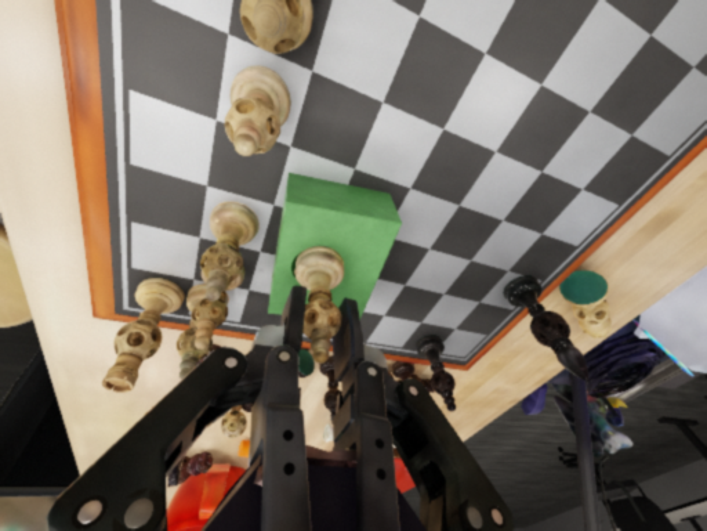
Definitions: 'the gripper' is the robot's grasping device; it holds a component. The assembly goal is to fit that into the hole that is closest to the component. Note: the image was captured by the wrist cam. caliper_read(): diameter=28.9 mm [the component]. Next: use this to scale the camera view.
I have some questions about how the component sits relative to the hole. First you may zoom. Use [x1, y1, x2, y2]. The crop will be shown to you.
[240, 160, 470, 390]
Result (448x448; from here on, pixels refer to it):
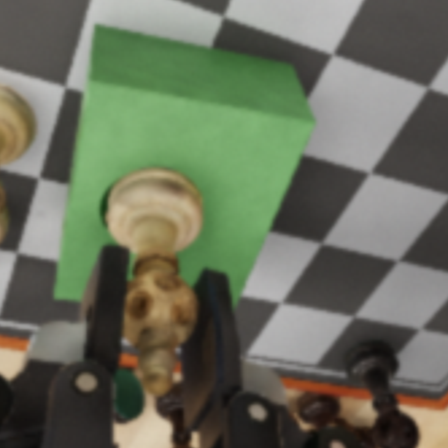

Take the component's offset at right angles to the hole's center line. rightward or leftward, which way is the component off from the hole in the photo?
rightward

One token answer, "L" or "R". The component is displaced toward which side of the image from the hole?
R

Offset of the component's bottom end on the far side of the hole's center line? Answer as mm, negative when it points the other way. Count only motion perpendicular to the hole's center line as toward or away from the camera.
-3.6

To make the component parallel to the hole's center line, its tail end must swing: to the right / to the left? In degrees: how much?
right, 1 degree

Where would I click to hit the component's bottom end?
[155, 202]

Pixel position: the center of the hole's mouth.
[151, 210]

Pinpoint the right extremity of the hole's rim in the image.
[202, 207]

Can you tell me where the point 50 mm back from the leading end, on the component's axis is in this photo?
[159, 331]

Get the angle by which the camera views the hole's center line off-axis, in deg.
41 degrees

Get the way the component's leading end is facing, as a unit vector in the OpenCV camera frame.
[-0.10, -0.64, 0.76]

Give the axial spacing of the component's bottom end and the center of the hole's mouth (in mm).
0.3 mm

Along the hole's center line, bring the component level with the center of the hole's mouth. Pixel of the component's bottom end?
[155, 201]

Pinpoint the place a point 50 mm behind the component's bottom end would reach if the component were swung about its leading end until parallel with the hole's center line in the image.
[163, 331]
